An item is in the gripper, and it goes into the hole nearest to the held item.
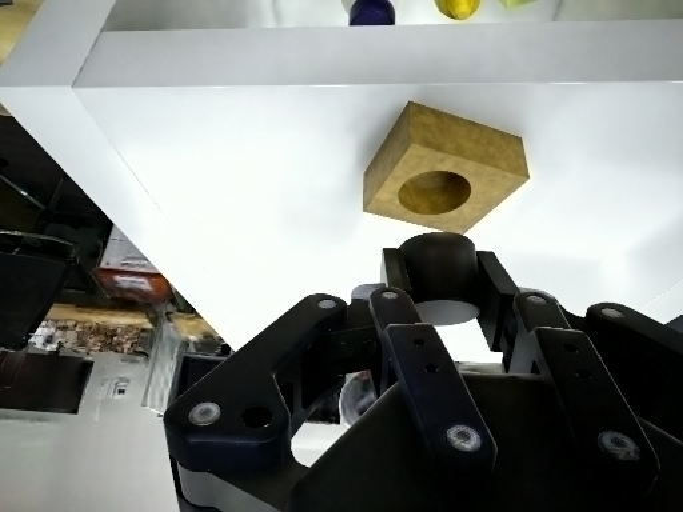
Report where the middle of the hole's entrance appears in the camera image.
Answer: (433, 194)
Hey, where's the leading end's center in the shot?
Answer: (435, 250)
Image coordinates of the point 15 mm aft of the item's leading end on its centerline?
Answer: (437, 285)
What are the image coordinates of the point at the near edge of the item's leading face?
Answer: (434, 230)
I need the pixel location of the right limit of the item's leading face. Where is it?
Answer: (475, 248)
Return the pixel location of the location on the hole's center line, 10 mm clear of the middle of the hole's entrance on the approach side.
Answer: (434, 213)
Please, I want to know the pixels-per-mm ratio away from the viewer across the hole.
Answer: 1.4
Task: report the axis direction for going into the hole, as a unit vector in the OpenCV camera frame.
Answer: [0.05, -0.88, 0.48]
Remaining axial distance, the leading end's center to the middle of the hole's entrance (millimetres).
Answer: 30.9 mm
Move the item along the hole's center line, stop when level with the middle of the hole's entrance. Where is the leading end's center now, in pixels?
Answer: (431, 187)
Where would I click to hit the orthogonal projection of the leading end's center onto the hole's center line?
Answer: (437, 256)
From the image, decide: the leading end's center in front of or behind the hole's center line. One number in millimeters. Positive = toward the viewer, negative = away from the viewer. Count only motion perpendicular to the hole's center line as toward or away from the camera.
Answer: 4.8
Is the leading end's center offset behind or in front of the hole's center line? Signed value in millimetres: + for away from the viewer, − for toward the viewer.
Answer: -4.8
